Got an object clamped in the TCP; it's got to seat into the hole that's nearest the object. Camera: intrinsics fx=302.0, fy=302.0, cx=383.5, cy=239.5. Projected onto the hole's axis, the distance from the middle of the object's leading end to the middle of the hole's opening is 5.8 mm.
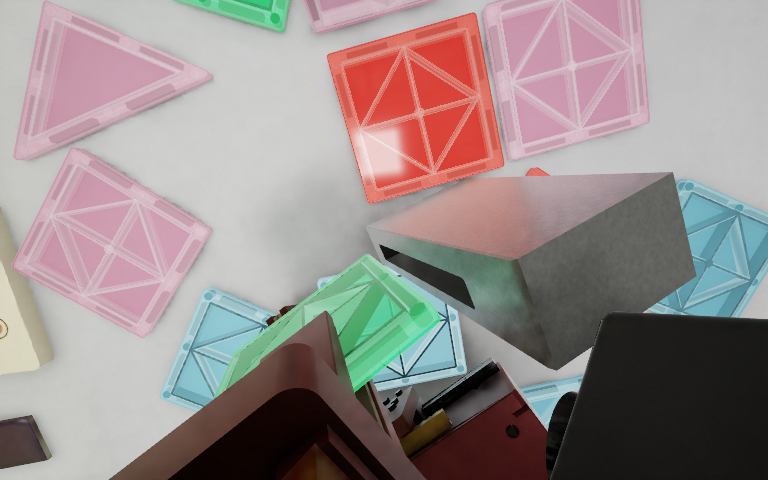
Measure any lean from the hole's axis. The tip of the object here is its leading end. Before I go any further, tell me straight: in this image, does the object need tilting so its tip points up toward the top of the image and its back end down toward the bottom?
No

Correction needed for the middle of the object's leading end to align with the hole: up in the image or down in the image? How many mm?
0 mm

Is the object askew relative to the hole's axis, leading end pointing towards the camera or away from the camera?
towards

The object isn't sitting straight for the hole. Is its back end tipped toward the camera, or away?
Away

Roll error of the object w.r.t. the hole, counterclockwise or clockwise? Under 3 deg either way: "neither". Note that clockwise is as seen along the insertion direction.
neither

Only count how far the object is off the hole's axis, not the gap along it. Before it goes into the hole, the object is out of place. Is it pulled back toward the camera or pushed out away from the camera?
Pushed out
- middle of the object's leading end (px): (393, 275)
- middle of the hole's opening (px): (410, 265)
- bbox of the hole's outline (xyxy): [378, 243, 476, 310]
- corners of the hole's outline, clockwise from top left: (378, 243), (463, 278), (476, 310), (385, 259)
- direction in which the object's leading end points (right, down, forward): [0.79, -0.59, 0.14]
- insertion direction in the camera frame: [0.88, -0.43, 0.20]
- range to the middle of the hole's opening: 10.6 cm
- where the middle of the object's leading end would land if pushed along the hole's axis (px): (407, 268)
